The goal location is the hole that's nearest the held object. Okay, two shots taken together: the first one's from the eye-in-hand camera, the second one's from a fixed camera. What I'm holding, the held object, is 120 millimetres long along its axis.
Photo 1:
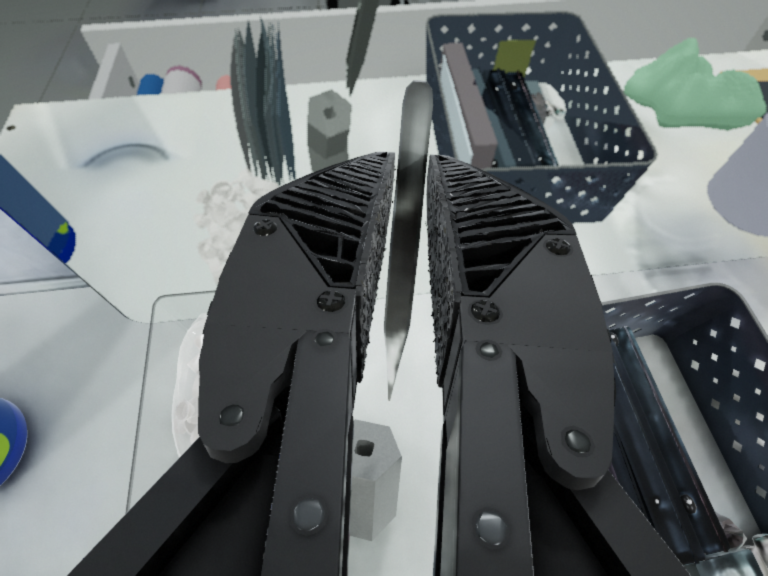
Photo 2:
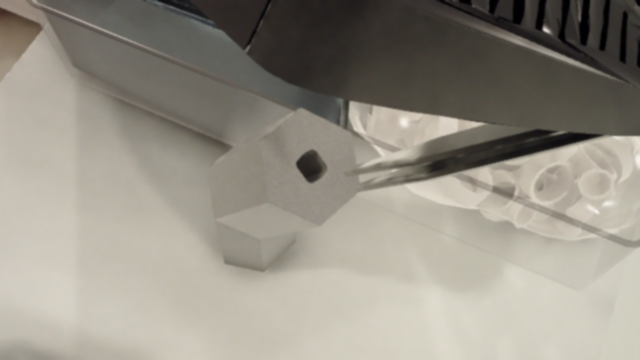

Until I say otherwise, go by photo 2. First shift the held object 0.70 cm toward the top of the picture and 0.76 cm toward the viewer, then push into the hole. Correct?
Not yet. That move goes the wrong way. Shift the held object 0.70 cm toward the top of the picture and 0.76 cm away from the viewer. Then slide it straight in.

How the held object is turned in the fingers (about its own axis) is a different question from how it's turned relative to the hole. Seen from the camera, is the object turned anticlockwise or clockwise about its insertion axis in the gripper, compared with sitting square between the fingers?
Clockwise

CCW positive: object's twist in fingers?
-8°
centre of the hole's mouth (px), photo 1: (364, 447)
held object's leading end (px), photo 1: (390, 395)
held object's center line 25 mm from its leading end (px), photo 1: (394, 348)
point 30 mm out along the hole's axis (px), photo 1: (365, 401)
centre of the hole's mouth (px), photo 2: (311, 166)
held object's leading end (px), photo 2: (351, 180)
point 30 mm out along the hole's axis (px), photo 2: (363, 146)
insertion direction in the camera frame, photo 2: [-0.44, 0.15, 0.89]
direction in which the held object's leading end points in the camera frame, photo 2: [-0.44, 0.13, 0.89]
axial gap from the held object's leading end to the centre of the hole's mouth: 3.20 cm
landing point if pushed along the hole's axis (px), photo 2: (297, 197)
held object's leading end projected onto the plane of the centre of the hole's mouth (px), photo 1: (386, 445)

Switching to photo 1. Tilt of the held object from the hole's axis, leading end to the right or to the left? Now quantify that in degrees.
1° left

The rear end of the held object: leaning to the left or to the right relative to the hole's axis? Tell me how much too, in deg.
1° right
